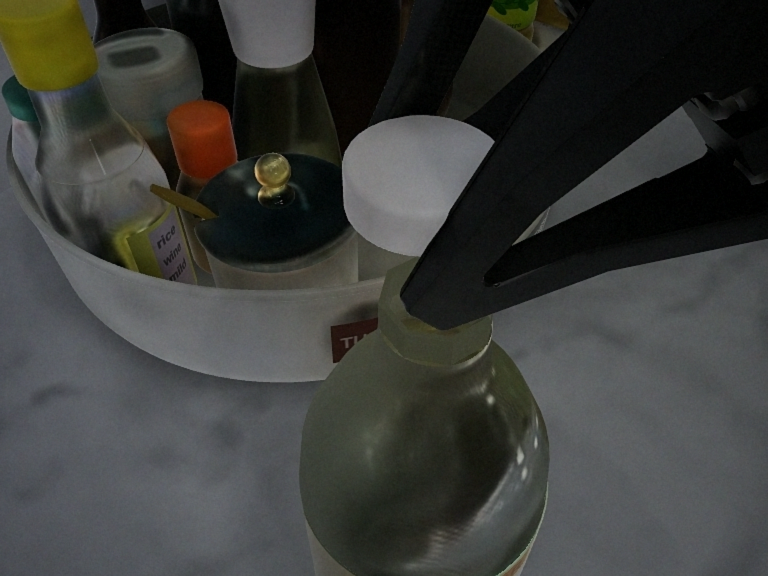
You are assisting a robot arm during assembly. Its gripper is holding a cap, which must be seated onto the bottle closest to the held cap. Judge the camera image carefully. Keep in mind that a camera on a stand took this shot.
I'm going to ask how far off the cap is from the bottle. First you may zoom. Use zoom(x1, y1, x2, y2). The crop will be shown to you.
zoom(280, 120, 540, 380)
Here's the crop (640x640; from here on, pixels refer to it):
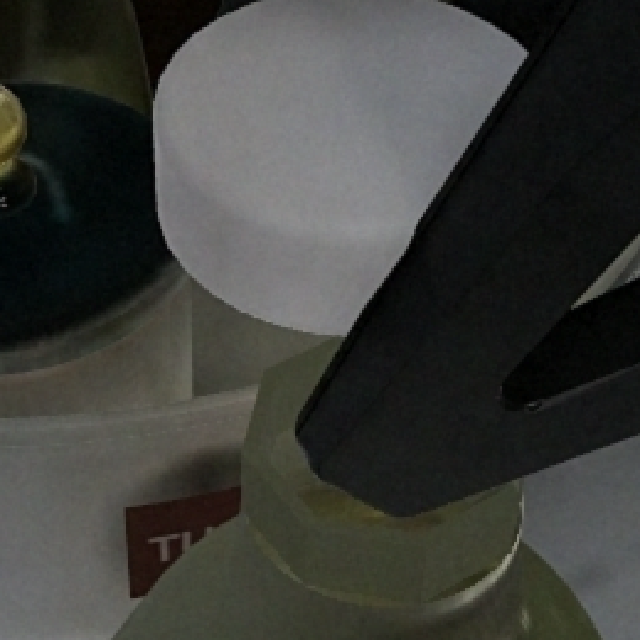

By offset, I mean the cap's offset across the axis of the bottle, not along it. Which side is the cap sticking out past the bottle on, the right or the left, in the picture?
left

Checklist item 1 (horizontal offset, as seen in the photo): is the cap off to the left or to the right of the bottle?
Left

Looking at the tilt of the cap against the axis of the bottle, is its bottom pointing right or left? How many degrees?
left, 0.3°

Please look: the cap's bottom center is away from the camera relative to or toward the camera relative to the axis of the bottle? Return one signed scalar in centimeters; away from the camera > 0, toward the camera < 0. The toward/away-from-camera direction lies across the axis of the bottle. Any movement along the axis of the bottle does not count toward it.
0.66

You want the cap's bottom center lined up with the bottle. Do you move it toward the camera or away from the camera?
toward

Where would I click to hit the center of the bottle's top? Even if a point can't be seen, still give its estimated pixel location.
[388, 431]

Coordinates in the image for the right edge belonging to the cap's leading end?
[543, 223]

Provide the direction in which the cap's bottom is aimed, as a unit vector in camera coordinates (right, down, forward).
[-0.01, 0.67, 0.74]

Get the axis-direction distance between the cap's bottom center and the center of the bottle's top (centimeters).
1.93 cm

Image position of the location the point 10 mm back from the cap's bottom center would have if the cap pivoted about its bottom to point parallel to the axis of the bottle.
[355, 111]

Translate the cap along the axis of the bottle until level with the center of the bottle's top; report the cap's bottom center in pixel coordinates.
[340, 373]
